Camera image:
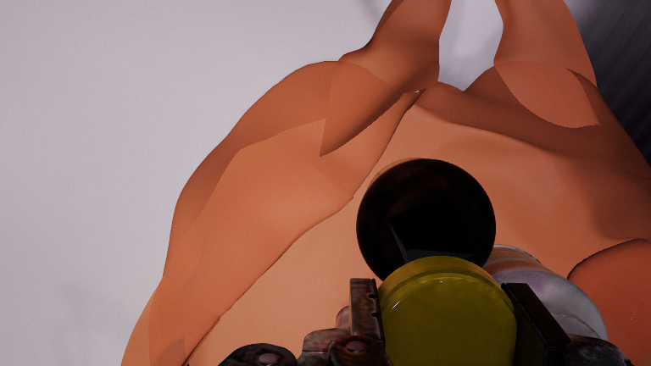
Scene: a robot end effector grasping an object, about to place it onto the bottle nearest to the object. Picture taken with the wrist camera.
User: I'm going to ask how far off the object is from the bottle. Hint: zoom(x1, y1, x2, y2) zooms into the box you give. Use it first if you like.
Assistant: zoom(320, 106, 580, 366)
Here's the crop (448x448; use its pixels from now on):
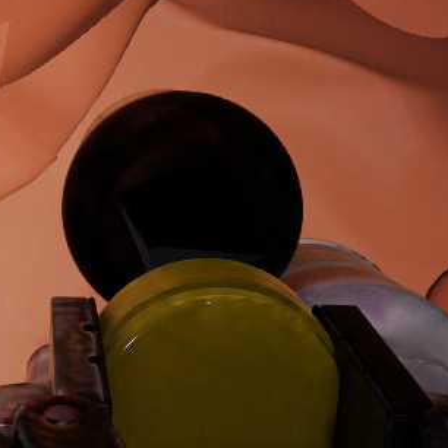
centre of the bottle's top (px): (191, 227)
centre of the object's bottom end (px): (202, 370)
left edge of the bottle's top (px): (103, 226)
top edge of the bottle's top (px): (192, 140)
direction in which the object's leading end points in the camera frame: [0.02, -0.25, 0.97]

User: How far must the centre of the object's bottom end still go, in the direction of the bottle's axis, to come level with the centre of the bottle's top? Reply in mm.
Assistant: Can't tell exactly when looking along the axis: roughly 12 to 32 mm. A look from the side would help.
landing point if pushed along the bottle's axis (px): (193, 343)

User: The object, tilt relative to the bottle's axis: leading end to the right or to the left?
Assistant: left

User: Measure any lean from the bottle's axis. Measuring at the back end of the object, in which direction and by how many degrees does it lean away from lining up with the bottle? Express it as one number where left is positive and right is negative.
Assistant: -5°

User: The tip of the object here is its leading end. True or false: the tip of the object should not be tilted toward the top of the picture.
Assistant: True

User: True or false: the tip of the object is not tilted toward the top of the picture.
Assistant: False

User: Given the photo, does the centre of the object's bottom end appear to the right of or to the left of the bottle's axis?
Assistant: right

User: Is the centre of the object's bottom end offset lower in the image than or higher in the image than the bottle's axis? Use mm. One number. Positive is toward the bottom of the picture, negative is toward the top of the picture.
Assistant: 21
